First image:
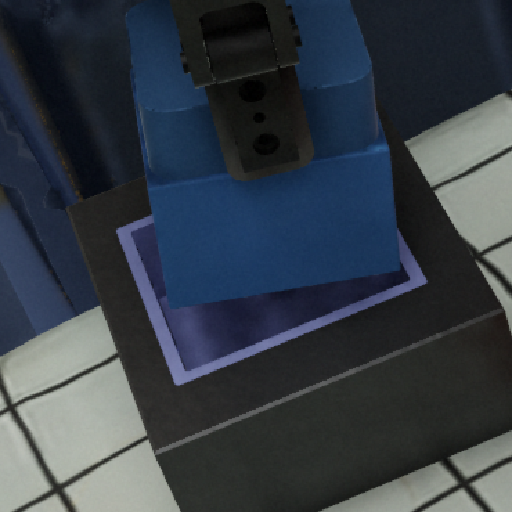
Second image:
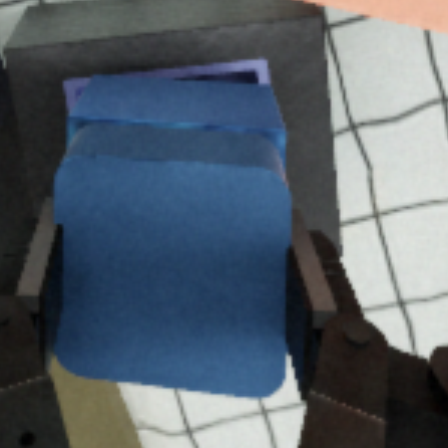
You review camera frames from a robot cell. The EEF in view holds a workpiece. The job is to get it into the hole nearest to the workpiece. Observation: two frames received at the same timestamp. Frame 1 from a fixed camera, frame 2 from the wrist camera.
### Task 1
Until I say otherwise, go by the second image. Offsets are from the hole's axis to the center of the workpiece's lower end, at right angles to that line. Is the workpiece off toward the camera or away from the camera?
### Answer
toward the camera
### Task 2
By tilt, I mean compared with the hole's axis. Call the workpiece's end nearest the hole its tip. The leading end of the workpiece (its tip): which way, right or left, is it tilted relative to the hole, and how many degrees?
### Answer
Right, 4°
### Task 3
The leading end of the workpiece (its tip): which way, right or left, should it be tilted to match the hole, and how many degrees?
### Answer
Left, 4°
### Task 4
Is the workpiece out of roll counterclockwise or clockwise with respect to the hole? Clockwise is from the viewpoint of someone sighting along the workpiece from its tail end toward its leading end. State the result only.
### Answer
clockwise
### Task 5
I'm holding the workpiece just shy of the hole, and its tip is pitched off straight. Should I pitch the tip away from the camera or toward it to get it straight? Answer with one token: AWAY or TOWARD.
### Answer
TOWARD
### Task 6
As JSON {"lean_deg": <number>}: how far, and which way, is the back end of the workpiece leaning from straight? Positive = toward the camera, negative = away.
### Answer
{"lean_deg": 10}
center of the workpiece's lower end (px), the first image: (271, 225)
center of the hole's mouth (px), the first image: (265, 255)
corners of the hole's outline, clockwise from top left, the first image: (130, 232), (338, 148), (411, 279), (185, 372)
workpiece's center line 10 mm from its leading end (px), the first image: (266, 195)
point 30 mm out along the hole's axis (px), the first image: (235, 173)
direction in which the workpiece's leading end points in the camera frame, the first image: [0.07, 0.79, 0.61]
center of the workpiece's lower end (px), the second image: (178, 166)
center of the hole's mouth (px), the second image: (176, 160)
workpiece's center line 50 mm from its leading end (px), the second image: (169, 256)
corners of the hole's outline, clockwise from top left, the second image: (74, 88), (257, 69), (274, 229), (101, 243)
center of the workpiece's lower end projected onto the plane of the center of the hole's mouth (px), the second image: (177, 149)
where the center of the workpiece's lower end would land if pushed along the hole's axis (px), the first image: (280, 251)
